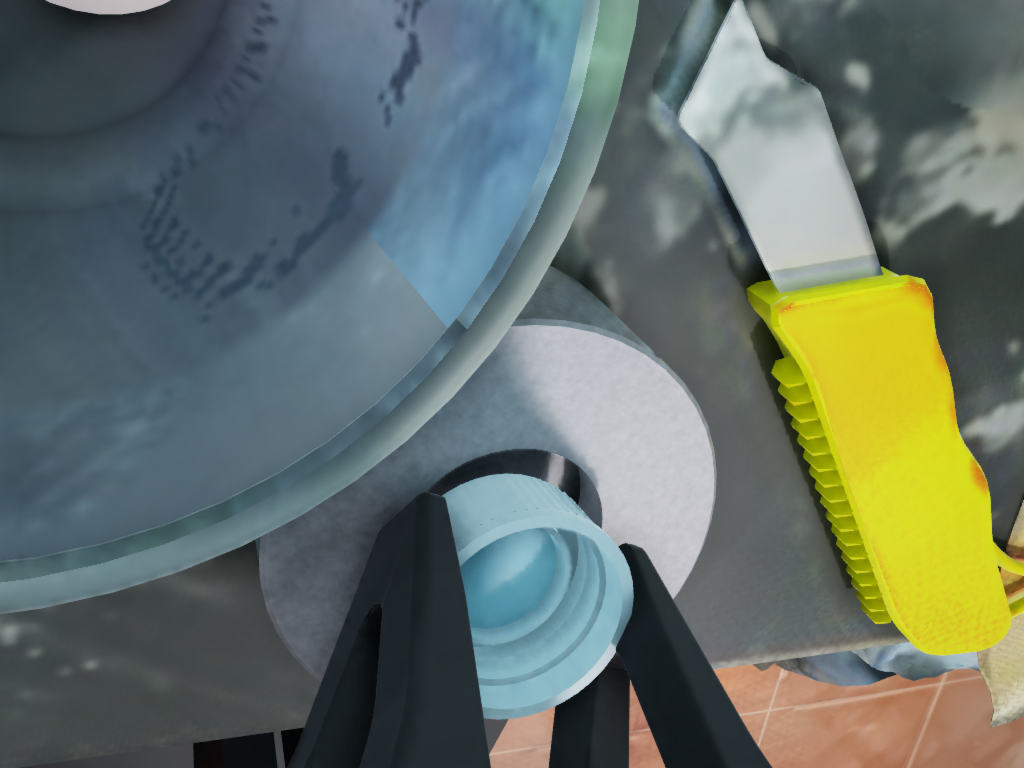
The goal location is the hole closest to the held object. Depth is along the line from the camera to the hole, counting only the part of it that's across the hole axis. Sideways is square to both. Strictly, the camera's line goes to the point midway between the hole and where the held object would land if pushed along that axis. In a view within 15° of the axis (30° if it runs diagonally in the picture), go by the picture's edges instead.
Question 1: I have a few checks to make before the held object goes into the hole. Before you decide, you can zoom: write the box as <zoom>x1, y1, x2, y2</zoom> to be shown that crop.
<zoom>200, 318, 650, 768</zoom>
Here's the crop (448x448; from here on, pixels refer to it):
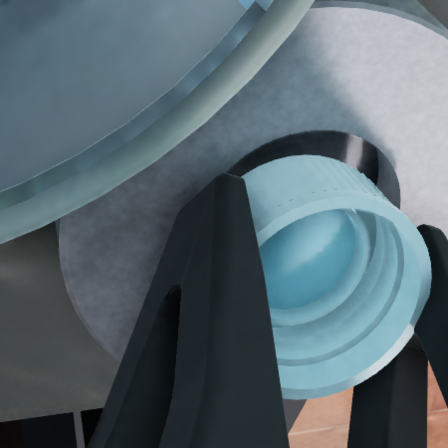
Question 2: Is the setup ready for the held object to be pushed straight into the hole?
No. Swing the held object's rear end 5° left and 6° away from the camera, pivoting on its leading end. Shift the held object 3 mm right. Then guide it straight in.
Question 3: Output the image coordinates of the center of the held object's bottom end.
(289, 243)
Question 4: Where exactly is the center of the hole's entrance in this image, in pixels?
(303, 221)
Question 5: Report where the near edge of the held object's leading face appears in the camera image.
(250, 166)
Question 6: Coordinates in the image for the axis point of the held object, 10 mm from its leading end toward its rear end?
(312, 278)
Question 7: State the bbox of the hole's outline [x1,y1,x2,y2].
[199, 130, 400, 304]
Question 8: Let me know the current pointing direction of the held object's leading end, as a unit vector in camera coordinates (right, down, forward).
[-0.34, -0.32, 0.88]
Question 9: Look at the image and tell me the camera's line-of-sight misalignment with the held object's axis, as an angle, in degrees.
35
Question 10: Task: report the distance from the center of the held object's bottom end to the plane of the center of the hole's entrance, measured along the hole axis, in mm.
3
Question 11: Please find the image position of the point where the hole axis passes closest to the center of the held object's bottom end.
(309, 233)
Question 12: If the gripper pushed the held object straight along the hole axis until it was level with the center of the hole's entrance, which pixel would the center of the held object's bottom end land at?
(283, 230)
